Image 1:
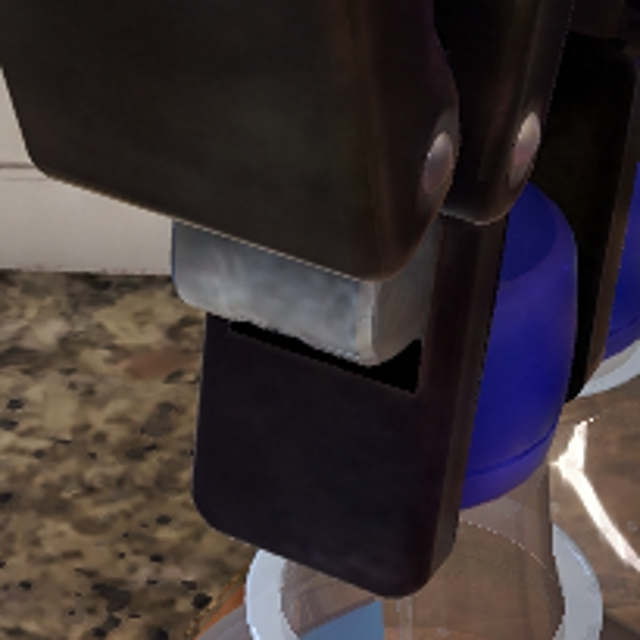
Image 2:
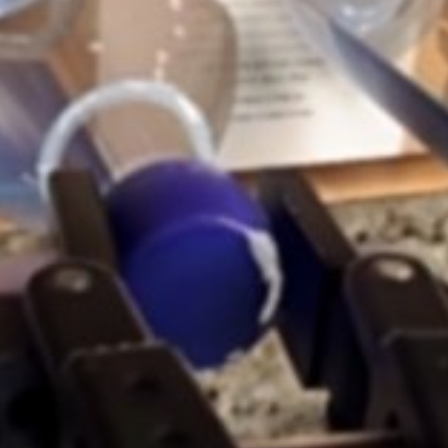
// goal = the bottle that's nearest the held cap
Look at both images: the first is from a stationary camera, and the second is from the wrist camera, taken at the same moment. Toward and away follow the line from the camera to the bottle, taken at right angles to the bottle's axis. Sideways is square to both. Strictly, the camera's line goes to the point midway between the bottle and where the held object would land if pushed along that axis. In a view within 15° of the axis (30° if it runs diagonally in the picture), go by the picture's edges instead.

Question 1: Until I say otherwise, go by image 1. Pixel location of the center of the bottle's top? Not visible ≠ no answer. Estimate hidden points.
(416, 451)

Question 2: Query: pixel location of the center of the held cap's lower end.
(382, 417)

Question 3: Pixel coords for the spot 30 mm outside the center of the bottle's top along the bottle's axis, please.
(408, 182)

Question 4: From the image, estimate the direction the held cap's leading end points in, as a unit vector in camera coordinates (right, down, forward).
[0.02, 0.86, 0.52]

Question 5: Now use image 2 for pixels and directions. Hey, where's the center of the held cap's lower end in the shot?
(171, 237)

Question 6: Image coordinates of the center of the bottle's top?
(155, 213)

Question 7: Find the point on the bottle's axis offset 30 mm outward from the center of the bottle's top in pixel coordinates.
(215, 311)

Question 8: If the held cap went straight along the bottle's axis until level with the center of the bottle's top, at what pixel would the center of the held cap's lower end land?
(163, 224)

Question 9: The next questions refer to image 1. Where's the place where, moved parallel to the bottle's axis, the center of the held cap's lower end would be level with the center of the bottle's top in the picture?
(384, 454)

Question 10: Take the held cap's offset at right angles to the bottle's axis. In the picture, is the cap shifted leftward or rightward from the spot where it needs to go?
It's shifted leftward.

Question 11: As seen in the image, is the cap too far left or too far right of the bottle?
Too far left

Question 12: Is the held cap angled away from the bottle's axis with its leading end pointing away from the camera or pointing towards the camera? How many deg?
Towards, 4 degrees

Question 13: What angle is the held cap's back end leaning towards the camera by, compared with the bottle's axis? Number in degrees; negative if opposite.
-4

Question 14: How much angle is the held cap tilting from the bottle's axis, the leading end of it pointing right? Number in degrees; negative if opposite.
-7

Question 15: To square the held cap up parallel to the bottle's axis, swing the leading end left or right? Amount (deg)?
Right, 7 degrees
